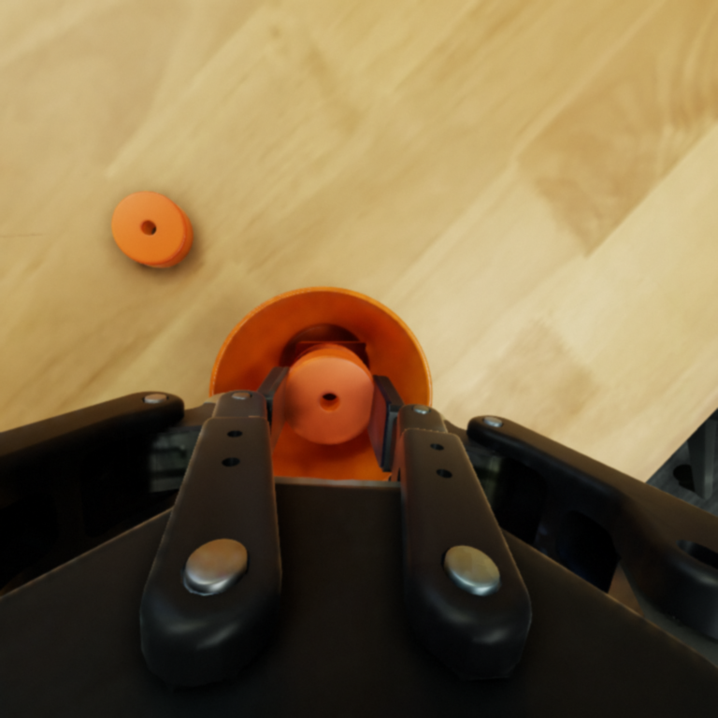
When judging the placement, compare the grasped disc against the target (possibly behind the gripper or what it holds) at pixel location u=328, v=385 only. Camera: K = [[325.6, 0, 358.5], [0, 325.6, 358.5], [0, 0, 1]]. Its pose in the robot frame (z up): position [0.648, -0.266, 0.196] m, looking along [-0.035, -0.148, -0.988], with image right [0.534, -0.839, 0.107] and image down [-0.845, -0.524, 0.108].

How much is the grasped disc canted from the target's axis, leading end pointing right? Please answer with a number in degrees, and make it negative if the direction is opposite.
1
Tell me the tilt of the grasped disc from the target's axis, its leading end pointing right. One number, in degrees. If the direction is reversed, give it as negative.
1
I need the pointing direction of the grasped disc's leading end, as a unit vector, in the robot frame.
[0.17, 0.09, -0.98]
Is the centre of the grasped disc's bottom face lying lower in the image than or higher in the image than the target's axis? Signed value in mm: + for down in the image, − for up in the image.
0.1
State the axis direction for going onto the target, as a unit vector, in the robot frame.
[0.00, 0.00, -1.00]
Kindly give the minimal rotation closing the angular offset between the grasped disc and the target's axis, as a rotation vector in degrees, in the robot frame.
[-5, 10, 0]
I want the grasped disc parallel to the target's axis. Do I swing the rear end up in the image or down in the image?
Up
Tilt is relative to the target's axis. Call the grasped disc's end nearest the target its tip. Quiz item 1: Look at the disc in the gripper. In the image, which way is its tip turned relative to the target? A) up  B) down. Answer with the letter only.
A
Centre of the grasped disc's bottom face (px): (329, 391)
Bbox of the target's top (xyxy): [286, 344, 369, 425]
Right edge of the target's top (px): (369, 384)
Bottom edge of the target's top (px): (328, 426)
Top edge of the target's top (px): (328, 343)
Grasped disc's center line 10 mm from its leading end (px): (329, 402)
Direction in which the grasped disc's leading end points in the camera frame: [-0.09, -0.30, 0.95]
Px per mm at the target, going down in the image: 2.2
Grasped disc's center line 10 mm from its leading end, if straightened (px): (330, 397)
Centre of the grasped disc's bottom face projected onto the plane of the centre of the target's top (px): (329, 385)
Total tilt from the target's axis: 11°
